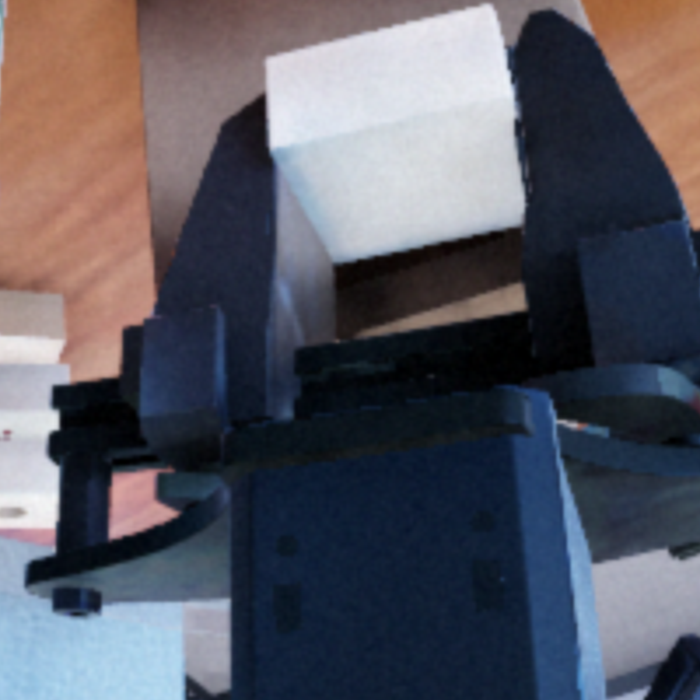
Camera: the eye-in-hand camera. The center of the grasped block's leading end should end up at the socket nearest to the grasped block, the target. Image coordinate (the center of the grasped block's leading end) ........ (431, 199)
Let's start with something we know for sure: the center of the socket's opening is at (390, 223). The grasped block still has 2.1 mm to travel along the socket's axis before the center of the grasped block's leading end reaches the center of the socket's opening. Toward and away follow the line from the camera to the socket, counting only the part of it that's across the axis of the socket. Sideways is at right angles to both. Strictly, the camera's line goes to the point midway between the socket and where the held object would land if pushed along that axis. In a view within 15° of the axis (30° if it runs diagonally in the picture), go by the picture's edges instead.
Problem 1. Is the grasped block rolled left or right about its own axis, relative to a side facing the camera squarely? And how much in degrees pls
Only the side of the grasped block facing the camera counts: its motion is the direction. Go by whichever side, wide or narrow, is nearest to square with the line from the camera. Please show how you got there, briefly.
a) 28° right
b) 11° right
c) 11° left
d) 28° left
Across its leading end, its midline runs from (330, 221) to (535, 176)
Square to the camera, that would run from (333, 237) to (529, 160)
So it's rolled about 11° left
Answer: c
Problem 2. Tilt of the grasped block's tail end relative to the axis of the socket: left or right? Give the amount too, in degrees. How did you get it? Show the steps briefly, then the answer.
Leading end at (431, 199)
20 mm back along its center line: (399, 118)
If it were straight, that would be at (392, 122)
The difference has a component of 8.6 px right
At about 7.64 px/mm, that's 8.6 / 7.64 = 1.1 mm
Its tail end leans asin(1.1 / 20) = 3° that way, so its leading end points left
Answer: 3° right
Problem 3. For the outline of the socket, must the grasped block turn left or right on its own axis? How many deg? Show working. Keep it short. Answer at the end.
Across its leading end, its midline runs from (330, 221) to (535, 176)
Matched to the socket, that would run from (331, 228) to (533, 169)
So it's rolled about 5° left
Answer: 5° right
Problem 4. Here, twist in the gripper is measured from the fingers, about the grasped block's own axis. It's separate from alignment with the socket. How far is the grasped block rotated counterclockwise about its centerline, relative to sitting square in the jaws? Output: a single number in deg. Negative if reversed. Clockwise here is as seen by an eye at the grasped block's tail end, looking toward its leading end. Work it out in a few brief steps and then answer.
Across its leading end, its midline runs from (330, 221) to (535, 176)
Square in the fingers, that would run from (330, 218) to (535, 179)
So it's rolled about 2° counterclockwise
Answer: +2
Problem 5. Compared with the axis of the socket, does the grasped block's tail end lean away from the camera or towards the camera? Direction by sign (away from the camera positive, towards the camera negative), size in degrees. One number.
0
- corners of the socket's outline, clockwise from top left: (284, 211), (480, 146), (505, 236), (298, 302)
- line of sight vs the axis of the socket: 34°
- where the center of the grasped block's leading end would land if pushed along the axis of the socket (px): (435, 206)
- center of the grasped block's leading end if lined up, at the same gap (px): (386, 216)
